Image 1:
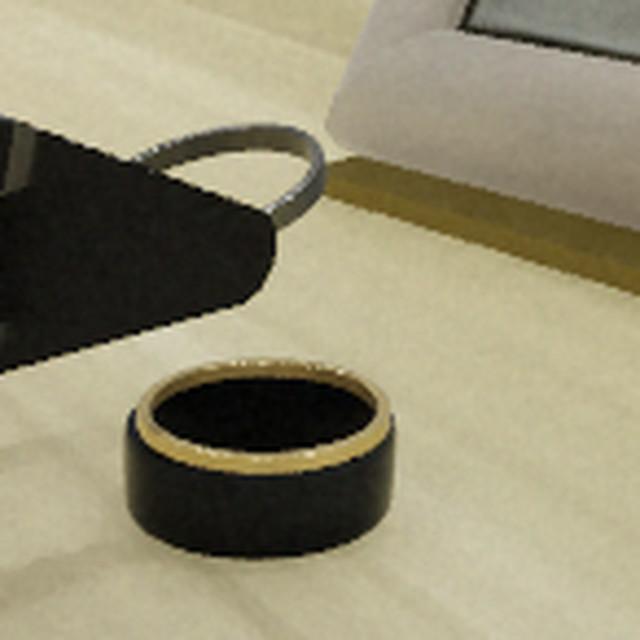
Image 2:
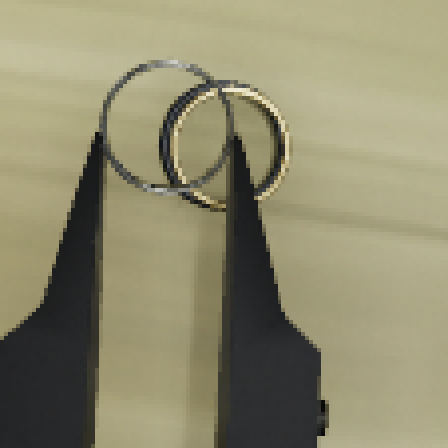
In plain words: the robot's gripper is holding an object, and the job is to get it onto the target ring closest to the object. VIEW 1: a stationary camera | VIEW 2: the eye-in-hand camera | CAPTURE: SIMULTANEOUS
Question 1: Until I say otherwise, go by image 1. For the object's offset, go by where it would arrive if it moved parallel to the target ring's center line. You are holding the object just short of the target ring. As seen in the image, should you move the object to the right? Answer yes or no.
Yes
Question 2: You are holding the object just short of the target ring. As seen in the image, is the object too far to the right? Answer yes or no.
No
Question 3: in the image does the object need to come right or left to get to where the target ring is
right
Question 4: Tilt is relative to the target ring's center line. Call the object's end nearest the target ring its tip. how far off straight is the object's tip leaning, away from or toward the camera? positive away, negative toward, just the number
+7.9°
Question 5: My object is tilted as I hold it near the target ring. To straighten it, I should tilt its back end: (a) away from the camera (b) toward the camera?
a
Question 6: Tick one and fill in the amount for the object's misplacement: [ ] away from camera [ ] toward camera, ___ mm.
Away from camera, 10.7 mm
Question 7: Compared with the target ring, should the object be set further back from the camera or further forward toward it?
Further forward
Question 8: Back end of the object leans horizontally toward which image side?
Left
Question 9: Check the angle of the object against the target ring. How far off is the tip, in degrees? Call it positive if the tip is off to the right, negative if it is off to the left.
+11.7°
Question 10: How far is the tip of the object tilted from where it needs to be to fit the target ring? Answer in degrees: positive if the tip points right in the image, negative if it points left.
+11.7°
